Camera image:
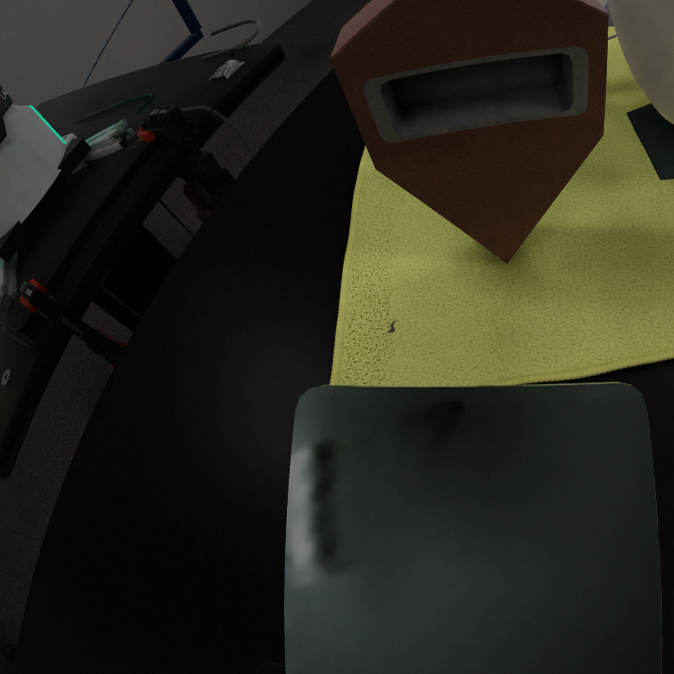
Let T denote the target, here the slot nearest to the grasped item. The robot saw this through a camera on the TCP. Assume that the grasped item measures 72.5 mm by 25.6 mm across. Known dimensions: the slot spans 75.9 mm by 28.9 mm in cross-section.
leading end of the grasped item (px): (470, 397)
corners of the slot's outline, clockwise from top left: (377, 83), (572, 52), (573, 111), (396, 137)
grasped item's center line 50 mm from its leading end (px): (472, 629)
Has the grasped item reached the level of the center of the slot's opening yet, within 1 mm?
no
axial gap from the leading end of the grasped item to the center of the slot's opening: 126.0 mm
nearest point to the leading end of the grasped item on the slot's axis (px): (520, 403)
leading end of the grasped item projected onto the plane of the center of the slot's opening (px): (449, 81)
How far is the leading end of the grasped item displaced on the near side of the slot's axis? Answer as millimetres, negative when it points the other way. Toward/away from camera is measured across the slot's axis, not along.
7.7
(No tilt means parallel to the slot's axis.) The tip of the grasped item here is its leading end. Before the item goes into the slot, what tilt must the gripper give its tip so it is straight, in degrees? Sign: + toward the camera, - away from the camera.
-4°
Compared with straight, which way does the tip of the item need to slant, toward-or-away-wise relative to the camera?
Away from the camera
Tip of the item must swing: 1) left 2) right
1
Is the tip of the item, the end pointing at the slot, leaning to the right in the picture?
Yes
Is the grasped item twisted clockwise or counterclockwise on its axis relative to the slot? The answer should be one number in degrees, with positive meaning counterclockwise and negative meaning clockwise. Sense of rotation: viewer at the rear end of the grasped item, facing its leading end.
-8
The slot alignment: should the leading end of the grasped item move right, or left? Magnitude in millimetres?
right, 11.1 mm
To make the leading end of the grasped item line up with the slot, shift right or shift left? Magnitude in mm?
right, 11.1 mm
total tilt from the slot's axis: 5°
